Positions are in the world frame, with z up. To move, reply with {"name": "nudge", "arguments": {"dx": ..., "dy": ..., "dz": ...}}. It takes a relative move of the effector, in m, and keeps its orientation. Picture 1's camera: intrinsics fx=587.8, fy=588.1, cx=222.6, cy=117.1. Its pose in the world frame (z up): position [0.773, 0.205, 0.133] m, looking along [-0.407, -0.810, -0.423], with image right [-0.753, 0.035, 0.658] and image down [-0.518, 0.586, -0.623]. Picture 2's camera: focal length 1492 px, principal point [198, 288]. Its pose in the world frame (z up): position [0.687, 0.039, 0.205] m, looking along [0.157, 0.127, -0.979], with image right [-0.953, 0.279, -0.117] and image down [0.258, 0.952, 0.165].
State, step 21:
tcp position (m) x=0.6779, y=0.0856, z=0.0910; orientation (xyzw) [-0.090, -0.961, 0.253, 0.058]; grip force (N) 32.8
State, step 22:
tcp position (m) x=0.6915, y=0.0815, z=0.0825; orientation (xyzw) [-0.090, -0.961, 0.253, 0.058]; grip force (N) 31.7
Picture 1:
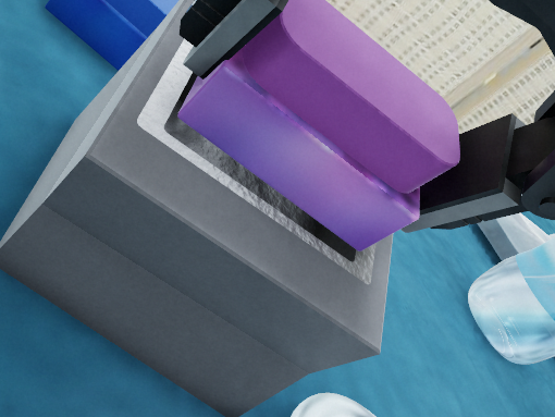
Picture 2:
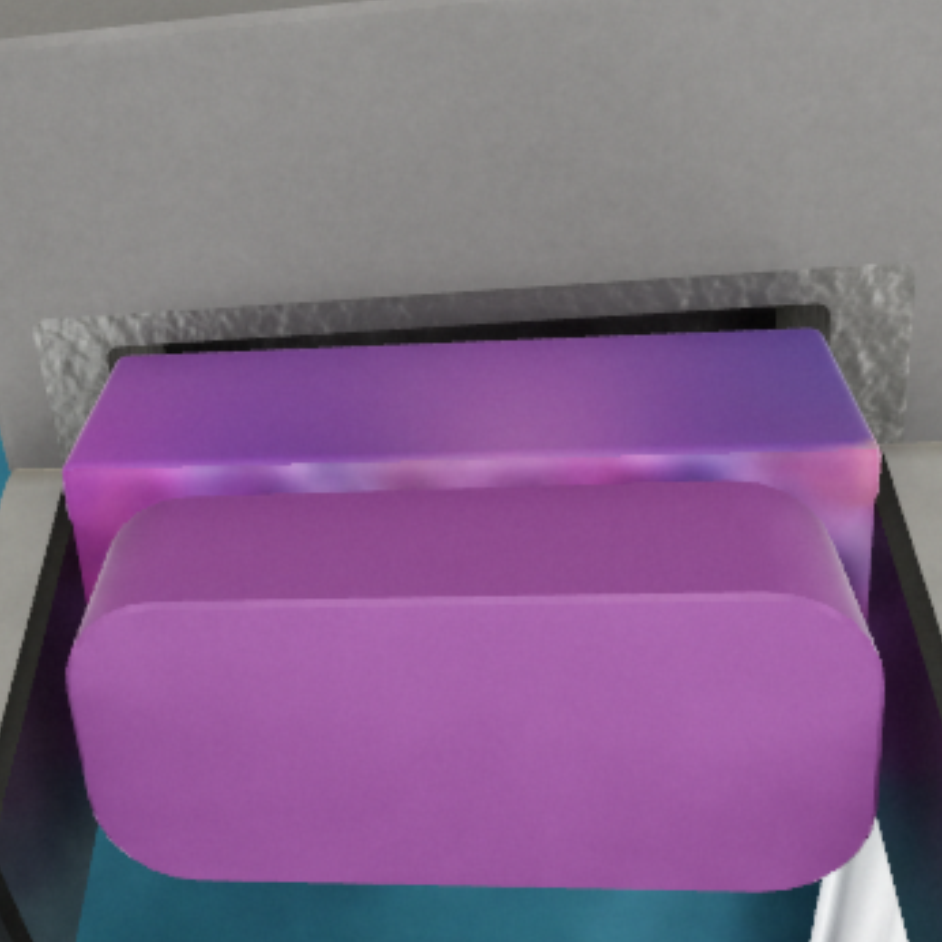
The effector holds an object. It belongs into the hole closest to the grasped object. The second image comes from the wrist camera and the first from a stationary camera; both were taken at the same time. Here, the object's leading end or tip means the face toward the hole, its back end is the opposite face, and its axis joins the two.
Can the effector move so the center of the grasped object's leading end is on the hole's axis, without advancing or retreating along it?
{"name": "nudge", "arguments": {"dx": -0.0001, "dy": 0.0004, "dz": -0.0001}}

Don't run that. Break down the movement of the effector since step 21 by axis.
x=0.0136, y=-0.0041, z=-0.0085

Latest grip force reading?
31.7 N
